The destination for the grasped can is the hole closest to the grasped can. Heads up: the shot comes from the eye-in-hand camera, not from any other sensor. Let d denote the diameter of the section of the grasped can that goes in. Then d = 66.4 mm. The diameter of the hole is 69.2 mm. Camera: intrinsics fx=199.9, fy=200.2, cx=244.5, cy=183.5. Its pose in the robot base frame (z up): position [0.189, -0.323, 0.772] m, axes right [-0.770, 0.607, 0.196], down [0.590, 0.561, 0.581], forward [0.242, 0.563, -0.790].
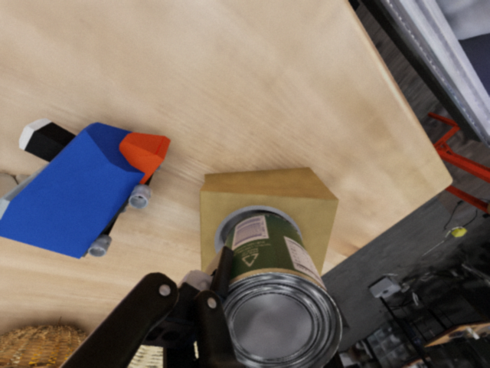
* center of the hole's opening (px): (257, 244)
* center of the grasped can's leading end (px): (263, 249)
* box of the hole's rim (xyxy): [218, 209, 297, 275]
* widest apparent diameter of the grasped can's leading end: 78 px
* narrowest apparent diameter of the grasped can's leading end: 70 px
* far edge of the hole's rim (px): (260, 275)
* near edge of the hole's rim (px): (255, 209)
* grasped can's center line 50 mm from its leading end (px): (268, 293)
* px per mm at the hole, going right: 1.1
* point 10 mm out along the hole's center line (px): (258, 252)
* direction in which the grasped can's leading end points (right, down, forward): [0.03, -0.22, 0.98]
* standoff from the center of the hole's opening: 5 mm
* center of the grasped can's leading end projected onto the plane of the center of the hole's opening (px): (262, 245)

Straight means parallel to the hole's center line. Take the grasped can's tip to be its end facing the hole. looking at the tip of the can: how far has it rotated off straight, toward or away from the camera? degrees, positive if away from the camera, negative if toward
+7.6°

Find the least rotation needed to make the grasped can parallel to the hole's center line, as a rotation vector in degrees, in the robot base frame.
[-6, 5, 2]

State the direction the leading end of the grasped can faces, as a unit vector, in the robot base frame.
[0.09, 0.44, -0.89]

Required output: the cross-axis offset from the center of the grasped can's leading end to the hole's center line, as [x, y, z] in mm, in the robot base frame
[2.9, -3.1, -1.2]
